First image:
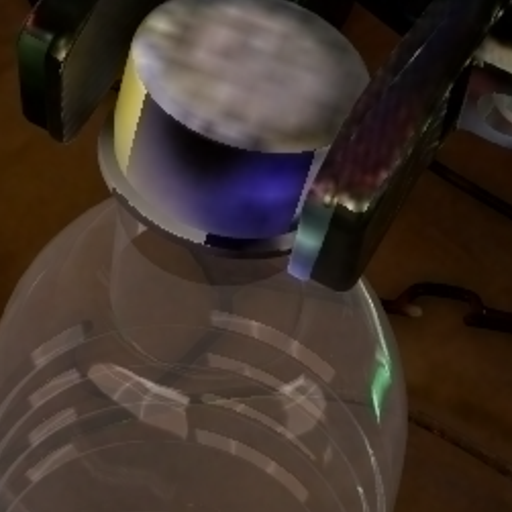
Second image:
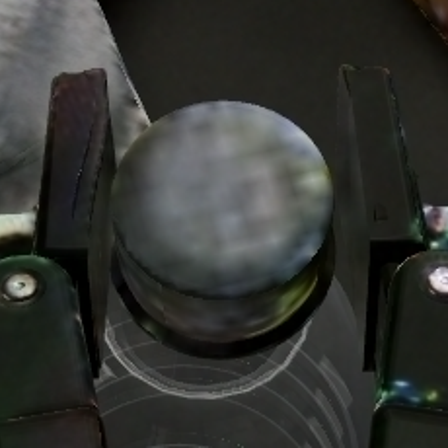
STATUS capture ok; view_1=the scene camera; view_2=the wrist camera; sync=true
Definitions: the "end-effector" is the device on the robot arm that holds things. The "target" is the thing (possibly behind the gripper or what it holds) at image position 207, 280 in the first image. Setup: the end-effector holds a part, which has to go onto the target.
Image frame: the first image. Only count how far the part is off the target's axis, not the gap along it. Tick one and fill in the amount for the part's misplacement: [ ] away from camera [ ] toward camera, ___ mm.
Away from camera, 3.9 mm
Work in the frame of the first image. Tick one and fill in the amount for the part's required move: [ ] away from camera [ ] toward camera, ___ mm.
Toward camera, 3.9 mm
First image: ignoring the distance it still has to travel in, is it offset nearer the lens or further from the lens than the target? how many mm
further from the lens, 3.9 mm
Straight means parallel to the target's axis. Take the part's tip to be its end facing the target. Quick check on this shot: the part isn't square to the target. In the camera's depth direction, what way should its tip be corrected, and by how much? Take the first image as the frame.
Away from the camera, 7°
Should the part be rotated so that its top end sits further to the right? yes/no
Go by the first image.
no
